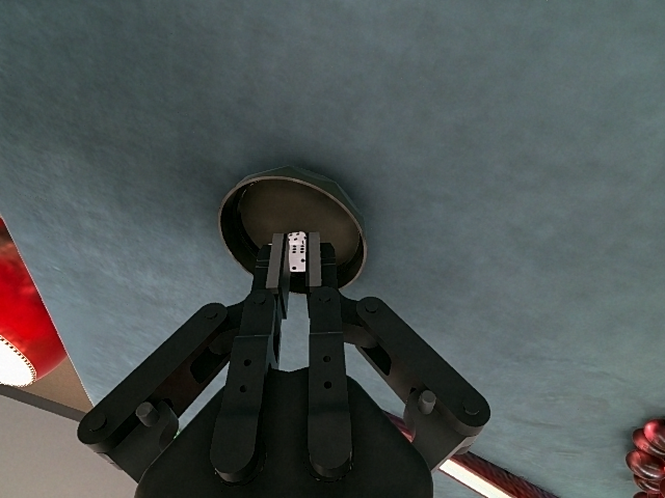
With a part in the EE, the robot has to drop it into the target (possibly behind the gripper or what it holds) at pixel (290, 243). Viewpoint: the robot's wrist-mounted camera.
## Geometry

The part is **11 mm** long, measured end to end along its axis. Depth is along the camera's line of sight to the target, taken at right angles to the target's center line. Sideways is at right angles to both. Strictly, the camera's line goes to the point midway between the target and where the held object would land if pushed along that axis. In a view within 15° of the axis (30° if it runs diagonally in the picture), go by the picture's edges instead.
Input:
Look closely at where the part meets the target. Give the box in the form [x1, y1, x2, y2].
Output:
[170, 100, 430, 360]
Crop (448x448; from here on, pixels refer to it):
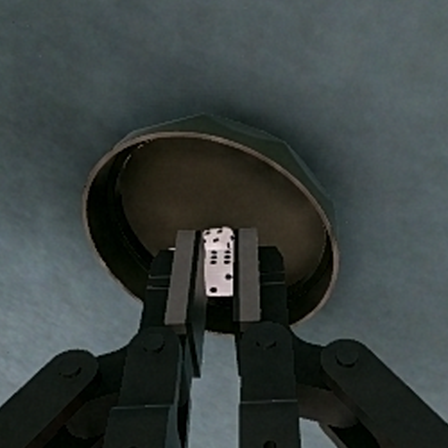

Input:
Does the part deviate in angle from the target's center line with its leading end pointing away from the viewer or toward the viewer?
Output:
Away

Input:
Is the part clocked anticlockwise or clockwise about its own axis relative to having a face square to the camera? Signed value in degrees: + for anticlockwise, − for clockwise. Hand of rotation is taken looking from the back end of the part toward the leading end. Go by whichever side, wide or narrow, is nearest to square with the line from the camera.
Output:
6

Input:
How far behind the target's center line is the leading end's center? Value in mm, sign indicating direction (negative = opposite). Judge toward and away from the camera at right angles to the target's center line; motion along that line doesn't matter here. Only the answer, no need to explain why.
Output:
-2.5

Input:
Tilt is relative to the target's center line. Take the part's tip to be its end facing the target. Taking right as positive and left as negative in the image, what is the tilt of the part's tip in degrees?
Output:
-11°
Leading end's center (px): [222, 261]
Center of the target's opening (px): [207, 248]
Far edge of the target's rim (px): [175, 320]
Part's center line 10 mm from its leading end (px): [221, 281]
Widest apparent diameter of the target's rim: 260 px
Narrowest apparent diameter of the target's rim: 182 px
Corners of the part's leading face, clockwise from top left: [203, 247], [239, 246], [240, 275], [205, 276]
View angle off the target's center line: 45°
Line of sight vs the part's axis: 35°
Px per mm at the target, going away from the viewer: 2.3
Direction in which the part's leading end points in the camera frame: [-0.04, -0.57, 0.82]
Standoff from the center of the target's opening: 5.1 mm
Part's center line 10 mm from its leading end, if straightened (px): [212, 284]
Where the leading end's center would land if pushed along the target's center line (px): [227, 251]
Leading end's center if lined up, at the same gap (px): [201, 258]
